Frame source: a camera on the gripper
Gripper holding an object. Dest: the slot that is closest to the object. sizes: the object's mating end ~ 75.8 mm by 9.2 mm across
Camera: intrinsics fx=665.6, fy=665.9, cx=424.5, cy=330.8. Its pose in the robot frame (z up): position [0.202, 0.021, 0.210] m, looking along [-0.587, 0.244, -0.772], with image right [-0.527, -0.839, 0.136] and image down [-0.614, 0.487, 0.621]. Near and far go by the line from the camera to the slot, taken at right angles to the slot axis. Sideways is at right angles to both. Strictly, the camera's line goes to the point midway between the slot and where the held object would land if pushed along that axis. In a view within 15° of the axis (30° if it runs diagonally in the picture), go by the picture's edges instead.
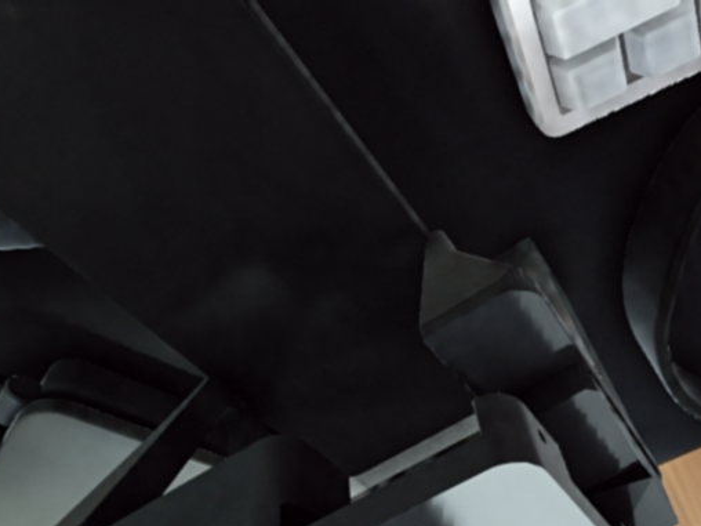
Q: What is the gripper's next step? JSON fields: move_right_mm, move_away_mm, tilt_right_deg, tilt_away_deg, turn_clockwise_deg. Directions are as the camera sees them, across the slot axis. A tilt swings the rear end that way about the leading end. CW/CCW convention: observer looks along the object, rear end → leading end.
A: {"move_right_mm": 0.3, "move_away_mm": -1.6, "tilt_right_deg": 0, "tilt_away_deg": 0, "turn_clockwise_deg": 0}
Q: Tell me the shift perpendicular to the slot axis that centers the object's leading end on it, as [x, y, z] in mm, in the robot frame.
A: [0.0, -0.9, 1.4]
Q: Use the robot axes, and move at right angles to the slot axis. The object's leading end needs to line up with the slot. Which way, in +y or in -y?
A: -y
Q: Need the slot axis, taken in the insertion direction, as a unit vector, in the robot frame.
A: [-1.00, 0.00, 0.00]
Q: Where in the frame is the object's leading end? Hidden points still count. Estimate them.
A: (433, 426)
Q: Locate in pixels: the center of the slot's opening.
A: (440, 432)
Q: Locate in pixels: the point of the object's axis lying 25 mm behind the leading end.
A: (391, 383)
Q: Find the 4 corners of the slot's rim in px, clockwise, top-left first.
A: (342, 468), (541, 361), (553, 391), (344, 501)
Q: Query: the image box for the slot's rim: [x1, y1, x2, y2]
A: [342, 361, 553, 501]
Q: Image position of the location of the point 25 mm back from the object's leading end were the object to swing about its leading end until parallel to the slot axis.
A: (391, 383)
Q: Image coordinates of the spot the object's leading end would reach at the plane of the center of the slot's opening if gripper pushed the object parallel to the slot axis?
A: (437, 430)
